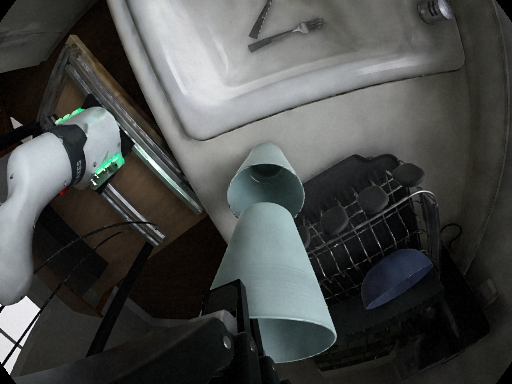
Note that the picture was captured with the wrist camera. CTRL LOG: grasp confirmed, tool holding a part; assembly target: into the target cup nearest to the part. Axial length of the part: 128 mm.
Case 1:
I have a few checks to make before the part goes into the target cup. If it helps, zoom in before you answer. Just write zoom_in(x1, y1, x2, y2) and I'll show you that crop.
zoom_in(140, 94, 430, 384)
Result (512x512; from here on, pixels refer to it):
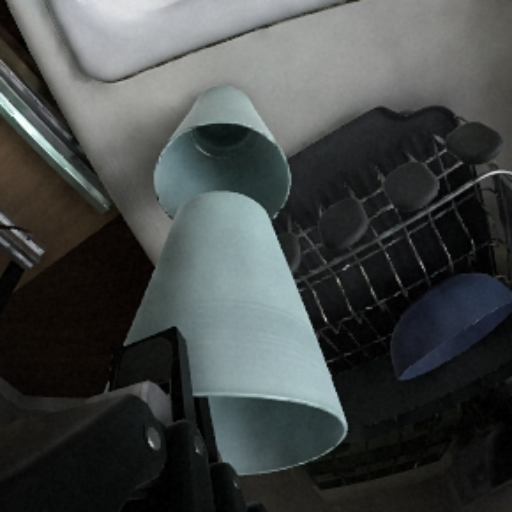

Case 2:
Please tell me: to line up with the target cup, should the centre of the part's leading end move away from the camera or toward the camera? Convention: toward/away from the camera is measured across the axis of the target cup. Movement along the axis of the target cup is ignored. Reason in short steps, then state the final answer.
Leading end at (221, 229), target cup at (222, 185)
Gap along the axis ≈ 31.4 mm
Pushed straight in, it lands at (222, 199)
Its miss has a component of 14.0 px away from the camera
Scale that way ≈ 1.3 px/mm
Offset = 14.0 / 1.3 = 10.8 mm
Final answer: toward

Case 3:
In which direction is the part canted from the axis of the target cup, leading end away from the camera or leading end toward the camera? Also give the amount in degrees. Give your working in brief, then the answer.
If it were straight, the part would be seen about 39° from end-on
It's seen about 38° from end-on
Its rear end leans 39 - 38 = 1° toward the camera, so its leading end points away from the camera
Final answer: away, 1°

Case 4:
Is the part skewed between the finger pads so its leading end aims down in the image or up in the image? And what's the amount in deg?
up, 8°

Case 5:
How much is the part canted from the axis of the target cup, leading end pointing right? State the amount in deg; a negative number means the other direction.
-1

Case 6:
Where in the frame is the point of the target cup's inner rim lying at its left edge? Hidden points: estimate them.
(155, 182)

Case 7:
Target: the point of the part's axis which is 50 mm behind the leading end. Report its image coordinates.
(221, 292)

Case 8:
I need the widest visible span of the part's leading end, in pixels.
94 px

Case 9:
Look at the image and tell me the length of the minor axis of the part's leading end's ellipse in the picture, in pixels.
73 px

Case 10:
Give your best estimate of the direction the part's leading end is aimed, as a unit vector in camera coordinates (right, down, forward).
[0.04, -0.49, 0.87]

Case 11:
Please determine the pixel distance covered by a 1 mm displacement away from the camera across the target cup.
1.3
